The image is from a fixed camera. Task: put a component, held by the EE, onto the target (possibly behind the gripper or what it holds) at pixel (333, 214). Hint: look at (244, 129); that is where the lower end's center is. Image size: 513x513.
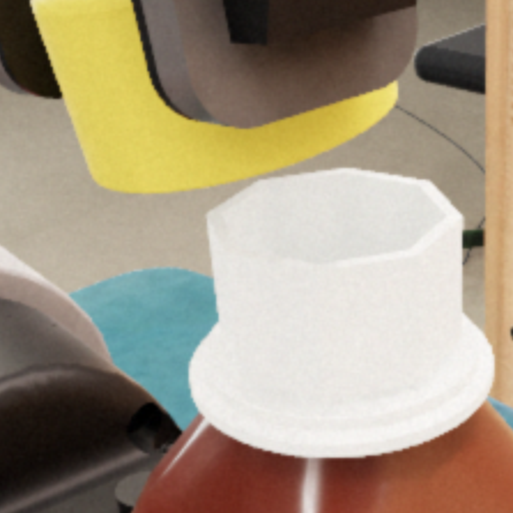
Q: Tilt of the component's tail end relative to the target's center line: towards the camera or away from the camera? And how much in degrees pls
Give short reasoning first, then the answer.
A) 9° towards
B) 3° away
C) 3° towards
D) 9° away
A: If it were straight, the component would be seen about 72° from end-on
It's seen about 75° from end-on
Its tail end leans 75 - 72 = 3° away from the camera, so its lower end points towards the camera
Final answer: B
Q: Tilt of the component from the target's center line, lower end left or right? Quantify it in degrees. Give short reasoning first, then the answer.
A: Lower end at (244, 129)
10 mm back along its center line: (214, 26)
If it were straight, that would be at (234, 24)
The difference has a component of 20.5 px left
At about 10.77 px/mm, that's 20.5 / 10.77 = 1.9 mm
Its tail end leans asin(1.9 / 10) = 11° that way, so its lower end points right
Final answer: right, 11°
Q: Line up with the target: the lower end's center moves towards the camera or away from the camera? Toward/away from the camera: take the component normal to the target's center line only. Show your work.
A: Lower end at (244, 129), target at (333, 214)
Gap along the axis ≈ 7.9 mm
Pushed straight on, it lands at (252, 205)
Its miss has a component of 14.0 px away from the camera
Scale that way ≈ 3.85 px/mm
Offset = 14.0 / 3.85 = 3.6 mm
Final answer: towards
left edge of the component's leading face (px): (92, 168)
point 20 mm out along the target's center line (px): (322, 5)
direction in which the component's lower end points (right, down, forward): [0.22, 0.82, 0.53]
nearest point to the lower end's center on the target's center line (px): (329, 137)
